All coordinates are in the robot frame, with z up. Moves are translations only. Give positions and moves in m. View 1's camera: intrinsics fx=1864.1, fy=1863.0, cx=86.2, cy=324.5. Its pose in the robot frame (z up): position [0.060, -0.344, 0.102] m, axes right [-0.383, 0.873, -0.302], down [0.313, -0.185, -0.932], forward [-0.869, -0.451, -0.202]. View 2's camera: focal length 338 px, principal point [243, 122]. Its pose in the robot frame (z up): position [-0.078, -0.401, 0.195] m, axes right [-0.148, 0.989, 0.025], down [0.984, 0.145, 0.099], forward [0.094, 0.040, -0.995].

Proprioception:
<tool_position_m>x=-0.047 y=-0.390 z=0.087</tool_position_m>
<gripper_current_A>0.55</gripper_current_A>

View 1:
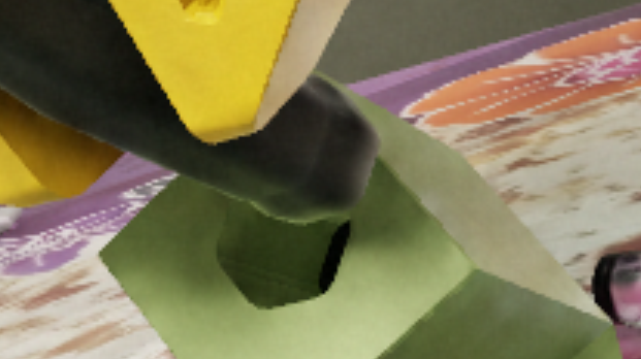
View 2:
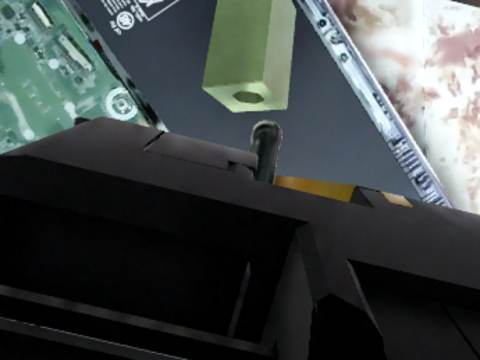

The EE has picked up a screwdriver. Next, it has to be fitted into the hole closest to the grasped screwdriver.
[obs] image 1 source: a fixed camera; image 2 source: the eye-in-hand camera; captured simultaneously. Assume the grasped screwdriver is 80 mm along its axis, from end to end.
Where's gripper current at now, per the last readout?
0.55 A
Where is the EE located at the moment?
x=-0.047 y=-0.390 z=0.087
